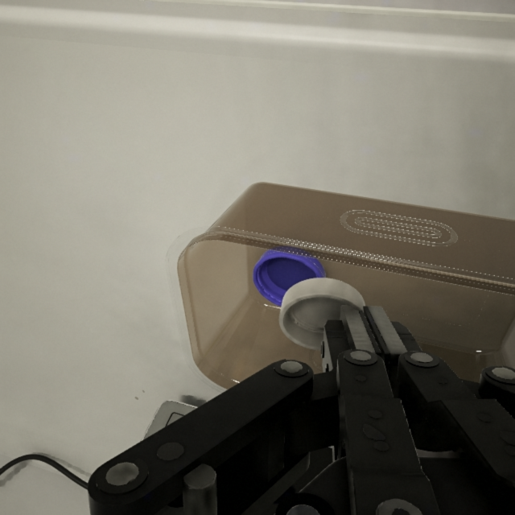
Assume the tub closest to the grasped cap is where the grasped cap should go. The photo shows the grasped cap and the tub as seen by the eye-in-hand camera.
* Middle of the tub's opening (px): [360, 360]
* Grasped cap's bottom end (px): [323, 306]
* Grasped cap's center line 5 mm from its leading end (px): [322, 316]
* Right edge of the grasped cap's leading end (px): [364, 311]
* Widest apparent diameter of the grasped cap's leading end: 83 px
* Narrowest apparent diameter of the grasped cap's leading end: 55 px
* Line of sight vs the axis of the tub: 52°
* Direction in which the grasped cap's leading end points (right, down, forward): [0.14, -0.67, 0.73]
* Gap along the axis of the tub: 8 mm
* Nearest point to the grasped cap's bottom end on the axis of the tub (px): [357, 375]
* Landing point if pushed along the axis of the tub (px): [327, 291]

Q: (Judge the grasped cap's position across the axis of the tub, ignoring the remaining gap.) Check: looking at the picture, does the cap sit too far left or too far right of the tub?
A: Too far left

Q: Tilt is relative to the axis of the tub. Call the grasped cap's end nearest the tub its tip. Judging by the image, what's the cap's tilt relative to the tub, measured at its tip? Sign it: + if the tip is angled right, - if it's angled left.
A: -10°

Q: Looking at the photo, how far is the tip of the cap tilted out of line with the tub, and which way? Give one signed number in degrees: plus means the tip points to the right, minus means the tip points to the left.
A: -10°

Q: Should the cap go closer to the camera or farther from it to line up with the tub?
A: Farther

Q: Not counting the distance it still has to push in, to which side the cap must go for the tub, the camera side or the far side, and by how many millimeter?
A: To the far side, 36 mm.
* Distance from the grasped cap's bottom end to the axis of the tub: 40 mm
